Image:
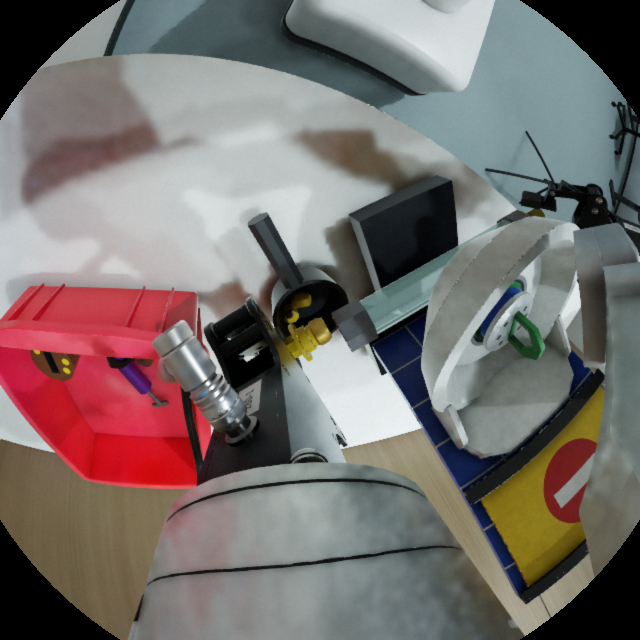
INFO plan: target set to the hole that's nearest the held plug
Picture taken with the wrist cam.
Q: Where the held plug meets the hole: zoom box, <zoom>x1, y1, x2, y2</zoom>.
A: <zoom>270, 270, 380, 380</zoom>
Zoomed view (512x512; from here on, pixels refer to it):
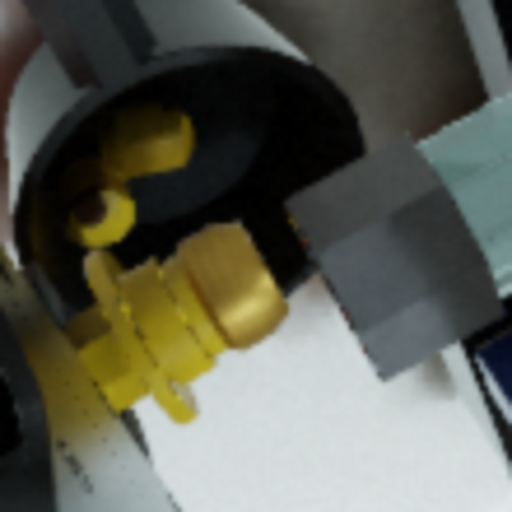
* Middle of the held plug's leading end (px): (265, 266)
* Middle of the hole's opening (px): (331, 291)
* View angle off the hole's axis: 89 degrees
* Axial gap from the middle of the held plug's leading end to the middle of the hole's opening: 6.4 mm
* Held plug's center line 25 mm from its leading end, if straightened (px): (114, 349)
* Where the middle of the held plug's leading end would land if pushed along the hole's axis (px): (304, 244)
